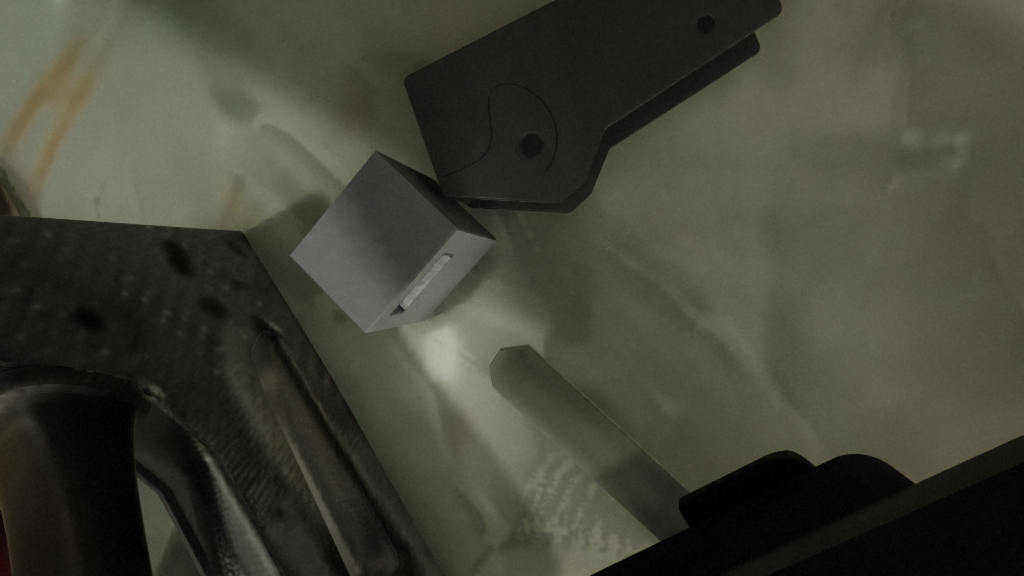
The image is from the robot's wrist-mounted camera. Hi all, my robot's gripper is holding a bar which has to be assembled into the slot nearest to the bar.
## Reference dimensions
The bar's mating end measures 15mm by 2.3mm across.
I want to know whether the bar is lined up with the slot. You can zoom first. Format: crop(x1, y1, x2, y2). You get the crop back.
crop(340, 220, 670, 550)
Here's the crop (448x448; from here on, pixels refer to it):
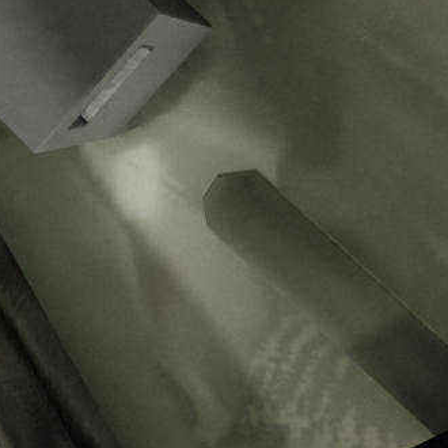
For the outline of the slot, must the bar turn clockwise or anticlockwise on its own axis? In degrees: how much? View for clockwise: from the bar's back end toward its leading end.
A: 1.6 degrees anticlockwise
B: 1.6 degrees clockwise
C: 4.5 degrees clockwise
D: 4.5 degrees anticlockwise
C
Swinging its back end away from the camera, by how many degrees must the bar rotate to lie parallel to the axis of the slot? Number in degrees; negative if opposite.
-8.1
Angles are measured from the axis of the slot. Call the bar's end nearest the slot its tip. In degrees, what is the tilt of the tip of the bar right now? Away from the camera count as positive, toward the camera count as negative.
-8.1°
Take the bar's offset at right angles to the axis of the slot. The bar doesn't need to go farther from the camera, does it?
No, it doesn't.
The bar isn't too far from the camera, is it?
Yes, it is.
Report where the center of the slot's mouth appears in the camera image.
(111, 87)
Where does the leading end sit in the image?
(211, 181)
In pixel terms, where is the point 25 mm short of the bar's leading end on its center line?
(306, 269)
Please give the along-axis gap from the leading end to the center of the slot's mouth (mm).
26.4
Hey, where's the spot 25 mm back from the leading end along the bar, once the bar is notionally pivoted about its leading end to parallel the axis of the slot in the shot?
(306, 274)
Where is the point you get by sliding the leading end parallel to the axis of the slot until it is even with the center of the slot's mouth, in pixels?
(117, 88)
